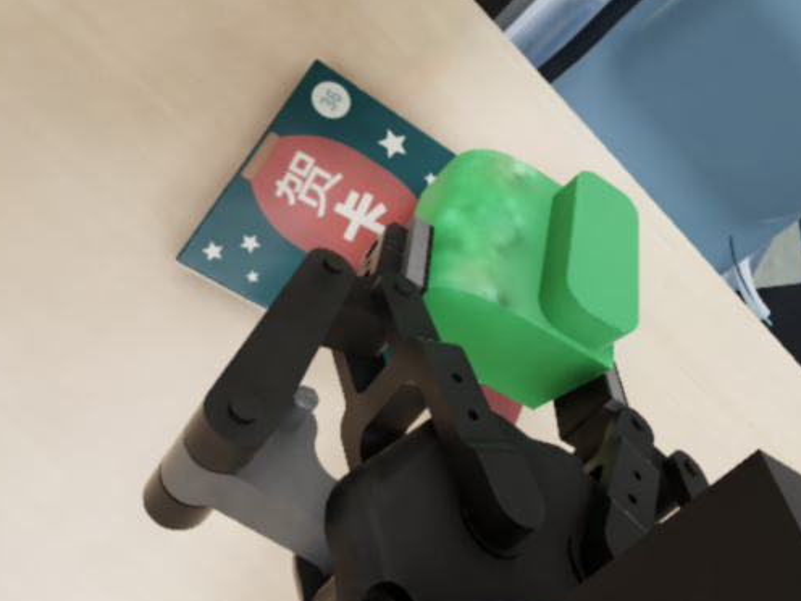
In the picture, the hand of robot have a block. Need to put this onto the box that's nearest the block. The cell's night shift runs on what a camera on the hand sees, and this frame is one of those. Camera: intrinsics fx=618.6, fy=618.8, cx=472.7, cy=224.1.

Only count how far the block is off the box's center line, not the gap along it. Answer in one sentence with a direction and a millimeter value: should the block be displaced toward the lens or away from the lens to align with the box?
It should be displaced 2.6 mm toward the lens.
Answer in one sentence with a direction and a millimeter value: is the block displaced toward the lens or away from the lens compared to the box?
It is displaced 2.6 mm away from the lens.
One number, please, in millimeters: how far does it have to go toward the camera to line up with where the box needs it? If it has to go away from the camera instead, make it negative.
+2.6 mm
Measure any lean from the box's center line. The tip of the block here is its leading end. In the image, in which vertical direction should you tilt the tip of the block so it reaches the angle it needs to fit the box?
Up
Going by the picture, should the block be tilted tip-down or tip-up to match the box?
tip-up
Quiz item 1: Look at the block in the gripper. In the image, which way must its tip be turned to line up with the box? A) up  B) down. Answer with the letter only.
A
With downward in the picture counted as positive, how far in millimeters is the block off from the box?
+23.5 mm
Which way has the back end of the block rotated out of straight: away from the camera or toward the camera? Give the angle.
Away from the camera, 18°
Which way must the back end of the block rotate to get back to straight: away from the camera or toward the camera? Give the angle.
Toward the camera, 18°
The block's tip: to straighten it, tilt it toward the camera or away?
Away, by 18°.
